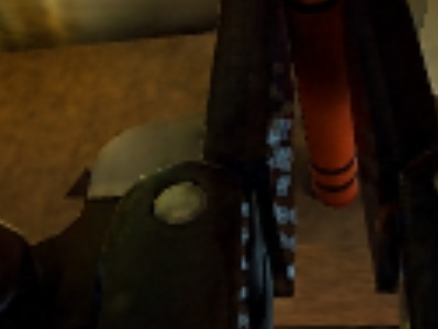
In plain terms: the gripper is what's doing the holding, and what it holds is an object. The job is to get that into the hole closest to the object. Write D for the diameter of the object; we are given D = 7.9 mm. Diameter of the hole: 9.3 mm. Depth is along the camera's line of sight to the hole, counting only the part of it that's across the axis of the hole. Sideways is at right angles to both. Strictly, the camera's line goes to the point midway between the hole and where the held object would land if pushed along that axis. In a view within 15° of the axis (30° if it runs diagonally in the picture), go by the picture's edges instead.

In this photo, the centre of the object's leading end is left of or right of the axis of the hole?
right
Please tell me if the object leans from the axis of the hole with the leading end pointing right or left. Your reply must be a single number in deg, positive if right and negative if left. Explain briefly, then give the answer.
Leading end at (336, 190)
50 mm back along its center line: (317, 34)
If it were straight, that would be at (251, 39)
The difference has a component of 59.7 px right
At about 7.43 px/mm, that's 59.7 / 7.43 = 8.0 mm
Its back end leans asin(8.0 / 50) = 9° that way, so its leading end points left
So: -9
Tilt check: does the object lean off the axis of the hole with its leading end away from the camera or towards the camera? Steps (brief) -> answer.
Leading end at (336, 190)
50 mm back along its center line: (317, 34)
If it were straight, that would be at (251, 39)
The difference has a component of 24.9 px towards the camera
At about 5.89 px/mm, that's 24.9 / 5.89 = 4.2 mm
Its back end leans asin(4.2 / 50) = 5° that way, so its leading end points away from the camera
So: away
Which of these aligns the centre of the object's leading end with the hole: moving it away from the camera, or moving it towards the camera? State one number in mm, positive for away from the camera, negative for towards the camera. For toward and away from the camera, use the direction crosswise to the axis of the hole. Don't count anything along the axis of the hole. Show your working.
Leading end at (336, 190), hole at (320, 175)
Gap along the axis ≈ 1.8 mm
Pushed straight in, it lands at (338, 194)
Its miss has a component of 25.7 px towards the camera
Scale that way ≈ 4.83 px/mm
Offset = 25.7 / 4.83 = 5.3 mm
So: 5.3
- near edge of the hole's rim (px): (331, 194)
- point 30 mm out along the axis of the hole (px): (274, 95)
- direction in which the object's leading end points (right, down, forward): [0.10, 0.50, 0.86]
